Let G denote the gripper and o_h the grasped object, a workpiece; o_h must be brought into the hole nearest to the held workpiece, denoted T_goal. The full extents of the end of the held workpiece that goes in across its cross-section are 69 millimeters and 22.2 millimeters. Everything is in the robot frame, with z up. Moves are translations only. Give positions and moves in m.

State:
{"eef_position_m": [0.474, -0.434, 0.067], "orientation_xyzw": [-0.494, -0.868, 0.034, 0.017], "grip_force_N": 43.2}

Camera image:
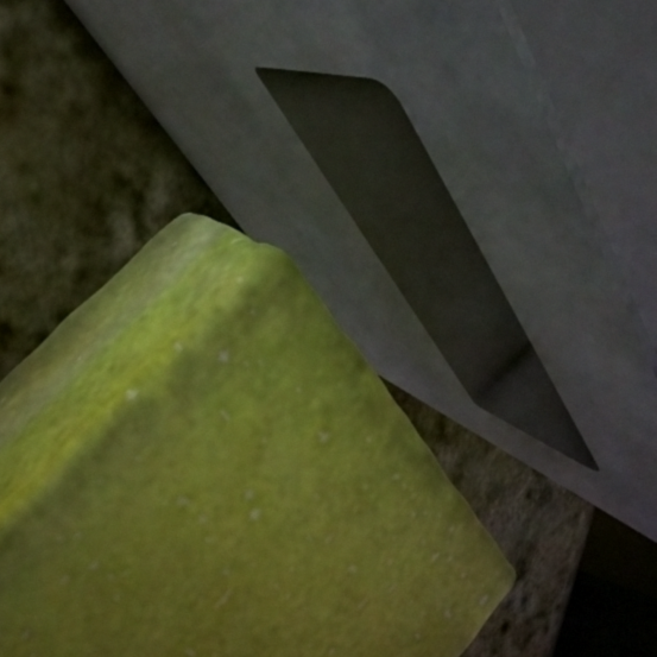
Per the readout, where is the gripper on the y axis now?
-0.434
